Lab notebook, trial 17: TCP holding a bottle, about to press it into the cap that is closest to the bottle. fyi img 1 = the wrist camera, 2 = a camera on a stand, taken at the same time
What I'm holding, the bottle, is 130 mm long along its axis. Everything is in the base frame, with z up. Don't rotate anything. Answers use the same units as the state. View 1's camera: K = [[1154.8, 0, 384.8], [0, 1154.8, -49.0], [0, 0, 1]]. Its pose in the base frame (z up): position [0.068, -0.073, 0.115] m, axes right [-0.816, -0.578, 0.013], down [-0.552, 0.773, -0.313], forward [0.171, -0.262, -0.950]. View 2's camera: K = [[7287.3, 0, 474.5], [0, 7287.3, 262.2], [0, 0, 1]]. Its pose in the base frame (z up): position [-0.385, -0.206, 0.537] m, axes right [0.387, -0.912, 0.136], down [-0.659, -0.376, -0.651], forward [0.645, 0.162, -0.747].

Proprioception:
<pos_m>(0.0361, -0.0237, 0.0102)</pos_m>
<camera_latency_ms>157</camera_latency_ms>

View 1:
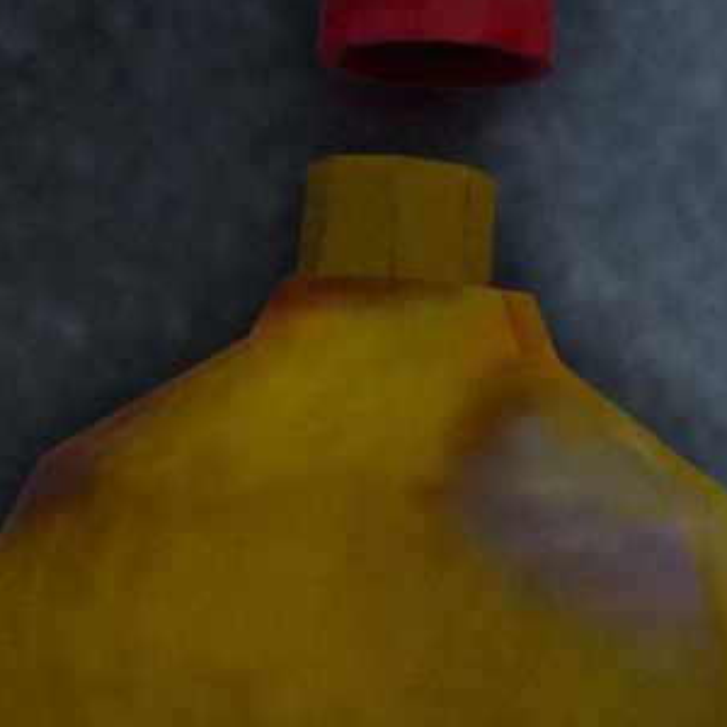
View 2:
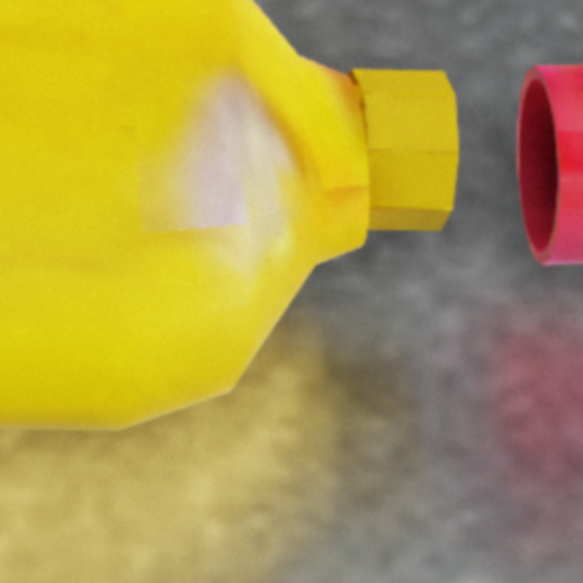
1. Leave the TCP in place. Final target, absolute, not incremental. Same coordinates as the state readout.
(0.0361, -0.0237, 0.0102)

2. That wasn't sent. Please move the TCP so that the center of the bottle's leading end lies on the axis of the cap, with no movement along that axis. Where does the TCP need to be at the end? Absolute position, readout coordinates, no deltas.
(0.0342, -0.0248, 0.0103)
